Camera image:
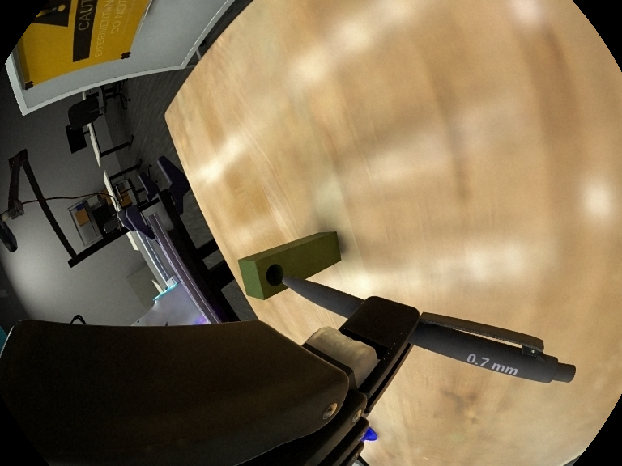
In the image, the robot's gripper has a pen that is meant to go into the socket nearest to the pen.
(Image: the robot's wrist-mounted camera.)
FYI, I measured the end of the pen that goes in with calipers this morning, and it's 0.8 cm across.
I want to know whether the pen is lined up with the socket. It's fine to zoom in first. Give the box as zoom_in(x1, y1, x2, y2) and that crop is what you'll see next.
zoom_in(220, 230, 330, 340)
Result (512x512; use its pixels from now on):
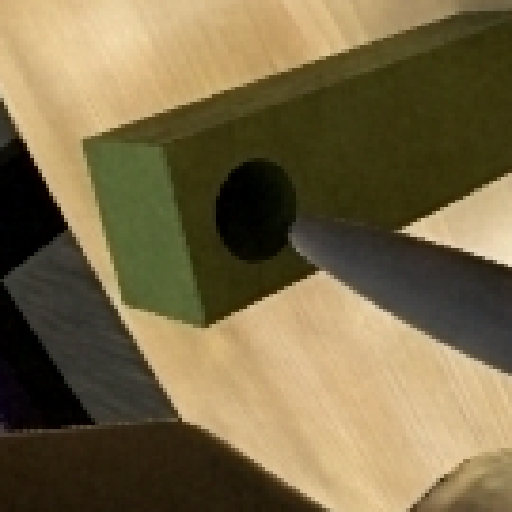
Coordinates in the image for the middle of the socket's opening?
(257, 210)
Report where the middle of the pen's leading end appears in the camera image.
(301, 231)
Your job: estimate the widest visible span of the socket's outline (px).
104 px
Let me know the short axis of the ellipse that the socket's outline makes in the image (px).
81 px
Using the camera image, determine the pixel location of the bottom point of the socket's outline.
(250, 262)
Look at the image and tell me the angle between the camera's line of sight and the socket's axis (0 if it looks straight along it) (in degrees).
39 degrees
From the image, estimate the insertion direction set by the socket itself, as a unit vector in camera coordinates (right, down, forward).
[-0.73, 0.04, 0.68]
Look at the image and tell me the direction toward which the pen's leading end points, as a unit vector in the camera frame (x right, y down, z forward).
[-0.72, -0.14, 0.68]
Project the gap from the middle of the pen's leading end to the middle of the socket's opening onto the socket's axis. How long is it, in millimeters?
12.5 mm
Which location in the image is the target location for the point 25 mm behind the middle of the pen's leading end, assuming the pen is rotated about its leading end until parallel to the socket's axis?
(467, 253)
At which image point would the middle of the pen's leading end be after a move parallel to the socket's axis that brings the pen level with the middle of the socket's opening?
(234, 221)
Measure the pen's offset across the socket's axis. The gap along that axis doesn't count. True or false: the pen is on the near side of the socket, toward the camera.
True
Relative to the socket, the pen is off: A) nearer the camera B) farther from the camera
A
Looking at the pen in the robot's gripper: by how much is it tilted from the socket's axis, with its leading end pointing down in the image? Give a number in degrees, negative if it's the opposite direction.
-11
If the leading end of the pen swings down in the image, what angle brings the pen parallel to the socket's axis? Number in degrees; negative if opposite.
+11
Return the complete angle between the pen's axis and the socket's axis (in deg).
11 degrees
